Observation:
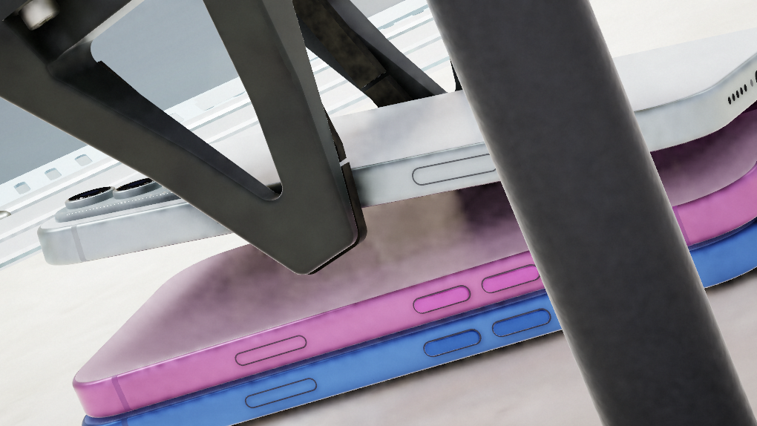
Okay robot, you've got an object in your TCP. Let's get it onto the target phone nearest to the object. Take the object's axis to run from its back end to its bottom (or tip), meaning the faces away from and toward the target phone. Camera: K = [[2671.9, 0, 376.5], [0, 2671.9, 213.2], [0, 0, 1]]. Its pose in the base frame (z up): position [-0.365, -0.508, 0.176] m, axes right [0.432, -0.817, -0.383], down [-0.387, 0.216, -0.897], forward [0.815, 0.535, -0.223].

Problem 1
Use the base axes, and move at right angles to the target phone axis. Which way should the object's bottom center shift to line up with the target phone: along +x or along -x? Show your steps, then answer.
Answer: Move right ≈ -2.6 mm, along [0.53, -0.85, 0.00]
Move to the far side ≈ -5.2 mm, along [0.85, 0.53, 0.00]
x: -2.6 × 0.53 + -5.2 × 0.85 = -5.8 mm
So: -x
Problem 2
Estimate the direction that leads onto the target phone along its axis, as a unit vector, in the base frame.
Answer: [0.00, 0.00, -1.00]
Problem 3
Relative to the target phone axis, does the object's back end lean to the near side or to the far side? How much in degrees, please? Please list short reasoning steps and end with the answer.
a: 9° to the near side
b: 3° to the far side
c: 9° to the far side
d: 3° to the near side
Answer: If it were straight, the object would be seen about 78° from end-on
It's seen about 81° from end-on
Its back end leans 81 - 78 = 3° to the far side, so its bottom points to the near side
So: b
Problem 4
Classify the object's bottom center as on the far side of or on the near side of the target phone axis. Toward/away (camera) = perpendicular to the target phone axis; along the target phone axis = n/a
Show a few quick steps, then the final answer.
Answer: Bottom at [418, 165], target phone at [431, 228]
Gap along the axis ≈ 11.7 mm
Pushed straight on, it lands at [441, 218]
Its miss has a component of 6.1 px to the far side
Scale that way ≈ 1.18 px/mm
Offset = 6.1 / 1.18 = 5.2 mm
So: Far side
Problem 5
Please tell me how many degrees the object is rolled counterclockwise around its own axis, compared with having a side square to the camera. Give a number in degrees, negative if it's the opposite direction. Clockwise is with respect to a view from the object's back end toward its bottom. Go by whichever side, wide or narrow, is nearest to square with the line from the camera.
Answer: -26
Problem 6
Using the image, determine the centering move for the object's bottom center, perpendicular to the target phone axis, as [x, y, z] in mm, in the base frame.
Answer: [-5.8, -0.5, 0.0]
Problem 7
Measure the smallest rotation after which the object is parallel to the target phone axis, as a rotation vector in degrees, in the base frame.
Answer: [-4, -7, 0]
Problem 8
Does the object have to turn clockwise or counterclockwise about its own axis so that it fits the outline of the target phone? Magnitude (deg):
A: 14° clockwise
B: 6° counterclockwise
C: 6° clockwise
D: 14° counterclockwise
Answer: B
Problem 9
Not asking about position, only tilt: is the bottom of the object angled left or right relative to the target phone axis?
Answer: Left
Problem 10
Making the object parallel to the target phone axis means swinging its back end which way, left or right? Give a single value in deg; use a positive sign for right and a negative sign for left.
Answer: -7
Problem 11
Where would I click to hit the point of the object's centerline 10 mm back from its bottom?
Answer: [405, 117]
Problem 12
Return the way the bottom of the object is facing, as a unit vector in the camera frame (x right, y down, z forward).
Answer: [0.27, 0.95, 0.17]
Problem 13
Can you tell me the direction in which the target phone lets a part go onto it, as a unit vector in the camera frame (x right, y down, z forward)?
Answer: [0.38, 0.90, 0.22]
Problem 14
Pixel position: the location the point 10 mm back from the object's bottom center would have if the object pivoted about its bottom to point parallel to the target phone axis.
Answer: [399, 119]
